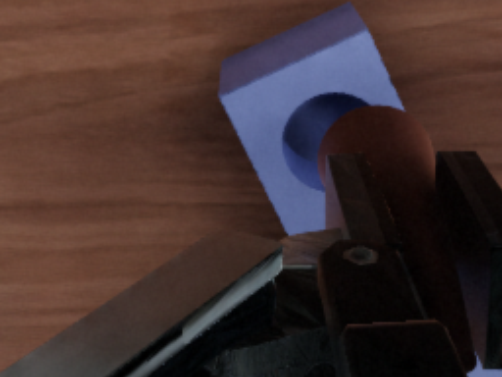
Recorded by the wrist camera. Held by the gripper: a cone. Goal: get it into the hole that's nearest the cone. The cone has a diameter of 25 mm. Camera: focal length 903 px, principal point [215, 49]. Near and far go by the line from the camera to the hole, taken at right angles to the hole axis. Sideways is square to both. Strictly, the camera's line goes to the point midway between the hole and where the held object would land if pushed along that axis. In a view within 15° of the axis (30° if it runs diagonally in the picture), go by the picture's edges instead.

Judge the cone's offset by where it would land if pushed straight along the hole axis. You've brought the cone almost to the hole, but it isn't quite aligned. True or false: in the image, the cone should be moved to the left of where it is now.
True
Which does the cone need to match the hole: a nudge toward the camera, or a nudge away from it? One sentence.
It needs a nudge away from the camera.
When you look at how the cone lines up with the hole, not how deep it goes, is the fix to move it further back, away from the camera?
Yes
